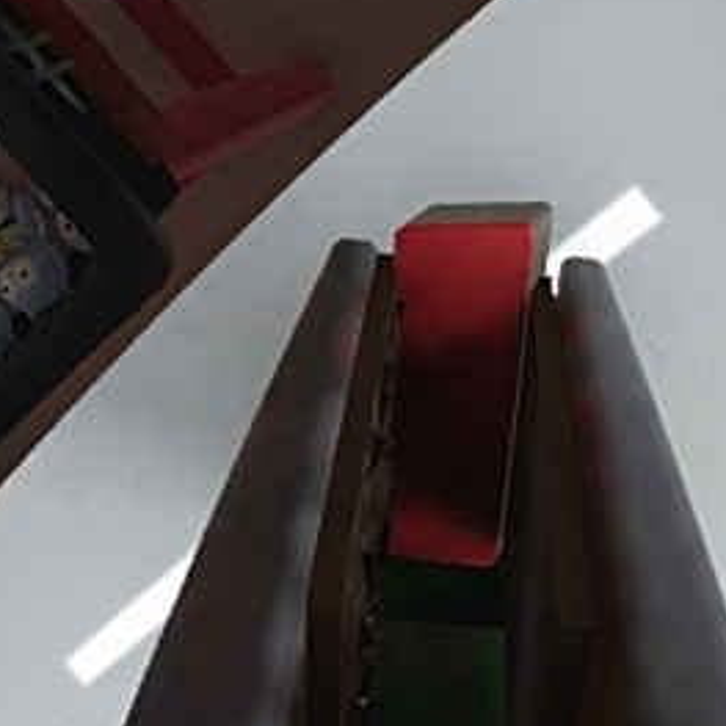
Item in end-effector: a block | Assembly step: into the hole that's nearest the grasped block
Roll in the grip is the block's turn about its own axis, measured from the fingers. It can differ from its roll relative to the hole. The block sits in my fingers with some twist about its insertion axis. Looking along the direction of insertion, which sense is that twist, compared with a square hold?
Clockwise
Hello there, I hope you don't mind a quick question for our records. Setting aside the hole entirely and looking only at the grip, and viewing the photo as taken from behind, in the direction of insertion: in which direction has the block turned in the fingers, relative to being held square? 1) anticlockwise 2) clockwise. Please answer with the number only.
2
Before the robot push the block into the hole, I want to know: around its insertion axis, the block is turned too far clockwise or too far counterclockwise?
Too far clockwise
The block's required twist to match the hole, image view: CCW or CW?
CCW
